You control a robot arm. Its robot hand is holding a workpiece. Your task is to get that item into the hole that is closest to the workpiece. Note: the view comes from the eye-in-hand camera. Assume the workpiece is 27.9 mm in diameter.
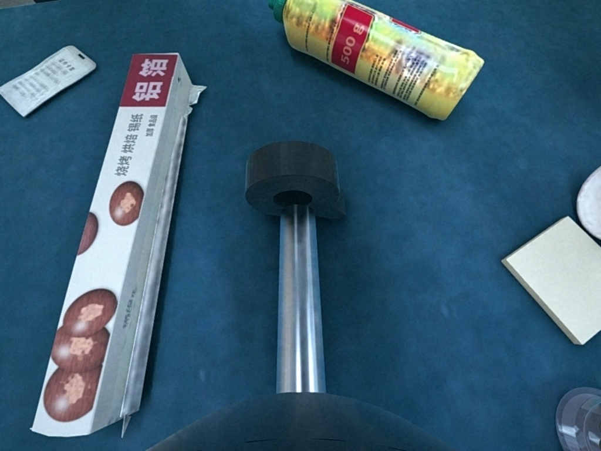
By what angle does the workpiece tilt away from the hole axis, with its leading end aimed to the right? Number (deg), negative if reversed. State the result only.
1
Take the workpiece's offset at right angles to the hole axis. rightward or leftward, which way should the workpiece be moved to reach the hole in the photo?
leftward
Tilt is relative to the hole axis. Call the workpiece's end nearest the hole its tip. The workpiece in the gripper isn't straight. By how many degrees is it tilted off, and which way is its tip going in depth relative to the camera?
13°, tip away from the camera
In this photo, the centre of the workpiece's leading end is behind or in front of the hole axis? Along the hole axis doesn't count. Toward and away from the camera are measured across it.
behind
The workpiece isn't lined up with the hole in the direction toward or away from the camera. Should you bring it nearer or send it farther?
Nearer
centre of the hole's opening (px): (292, 199)
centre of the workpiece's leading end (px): (297, 214)
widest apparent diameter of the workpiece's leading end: 34 px
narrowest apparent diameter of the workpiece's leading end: 20 px
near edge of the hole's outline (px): (292, 190)
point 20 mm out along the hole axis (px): (293, 224)
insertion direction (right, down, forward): [-0.03, -0.94, 0.34]
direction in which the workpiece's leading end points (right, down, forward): [-0.02, -0.84, 0.54]
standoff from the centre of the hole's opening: 6 mm
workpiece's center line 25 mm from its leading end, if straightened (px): (298, 244)
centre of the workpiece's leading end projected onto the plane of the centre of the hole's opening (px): (297, 207)
